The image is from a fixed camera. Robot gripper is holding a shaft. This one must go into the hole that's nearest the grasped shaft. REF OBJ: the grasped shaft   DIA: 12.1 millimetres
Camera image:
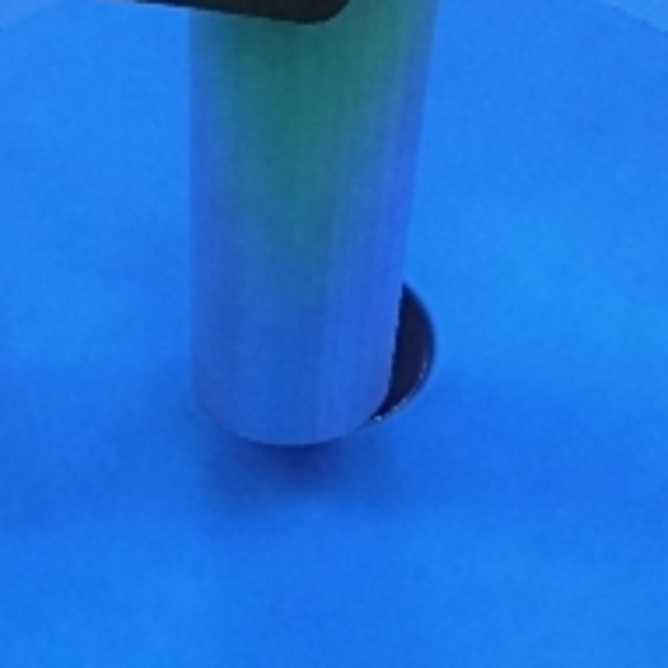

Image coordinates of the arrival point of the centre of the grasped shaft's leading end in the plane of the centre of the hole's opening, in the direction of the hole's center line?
(285, 421)
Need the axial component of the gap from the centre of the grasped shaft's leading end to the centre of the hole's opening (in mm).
4.1 mm
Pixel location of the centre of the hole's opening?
(320, 338)
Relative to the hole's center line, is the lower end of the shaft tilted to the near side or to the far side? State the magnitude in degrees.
near side, 8°
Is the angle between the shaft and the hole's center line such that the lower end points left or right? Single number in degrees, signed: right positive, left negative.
+1
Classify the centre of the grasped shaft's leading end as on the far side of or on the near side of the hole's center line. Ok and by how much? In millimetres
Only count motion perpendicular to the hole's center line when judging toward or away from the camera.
near side, 7.0 mm
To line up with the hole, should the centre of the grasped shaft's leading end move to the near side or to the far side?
far side
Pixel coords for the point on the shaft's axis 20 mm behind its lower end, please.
(306, 86)
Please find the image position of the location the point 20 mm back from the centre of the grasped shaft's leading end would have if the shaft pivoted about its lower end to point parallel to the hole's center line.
(312, 121)
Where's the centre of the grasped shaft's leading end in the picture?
(289, 379)
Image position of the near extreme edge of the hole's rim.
(312, 423)
